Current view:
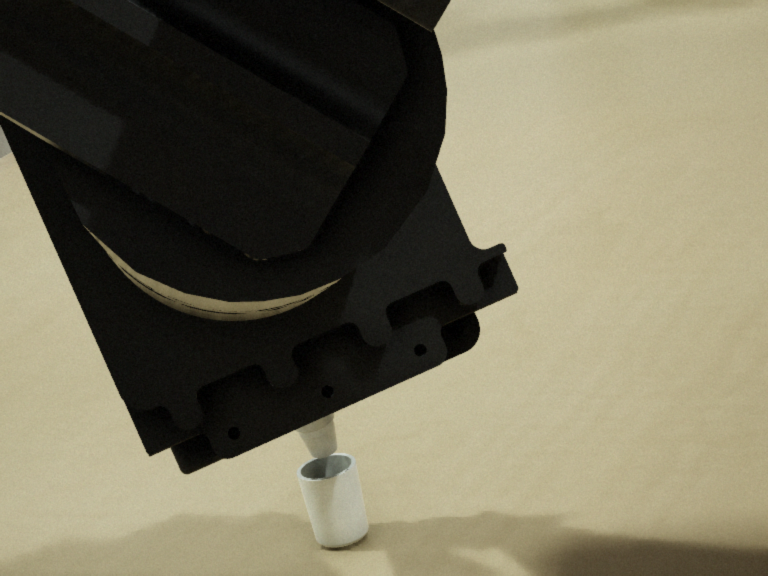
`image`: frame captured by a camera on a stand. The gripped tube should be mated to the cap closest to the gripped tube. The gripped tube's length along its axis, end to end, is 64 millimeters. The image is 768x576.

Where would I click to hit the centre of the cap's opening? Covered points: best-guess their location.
(326, 466)
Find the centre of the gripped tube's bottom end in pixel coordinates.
(325, 452)
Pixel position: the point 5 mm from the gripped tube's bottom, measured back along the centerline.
(319, 435)
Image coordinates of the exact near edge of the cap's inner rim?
(328, 476)
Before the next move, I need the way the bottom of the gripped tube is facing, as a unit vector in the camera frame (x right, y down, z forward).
[0.28, 0.89, 0.37]
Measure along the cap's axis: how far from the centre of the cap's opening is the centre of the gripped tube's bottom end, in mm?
3 mm
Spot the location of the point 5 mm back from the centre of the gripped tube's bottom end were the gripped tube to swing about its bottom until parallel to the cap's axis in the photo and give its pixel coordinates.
(320, 434)
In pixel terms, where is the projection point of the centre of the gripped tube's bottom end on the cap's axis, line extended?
(323, 455)
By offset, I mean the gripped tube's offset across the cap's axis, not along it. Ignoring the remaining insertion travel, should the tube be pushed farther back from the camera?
No.
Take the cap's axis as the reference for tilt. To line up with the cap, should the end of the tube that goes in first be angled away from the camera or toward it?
toward
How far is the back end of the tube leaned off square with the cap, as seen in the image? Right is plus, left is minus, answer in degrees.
-5°
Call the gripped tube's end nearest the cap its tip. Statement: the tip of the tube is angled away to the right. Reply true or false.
true
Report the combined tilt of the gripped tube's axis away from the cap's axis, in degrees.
6°
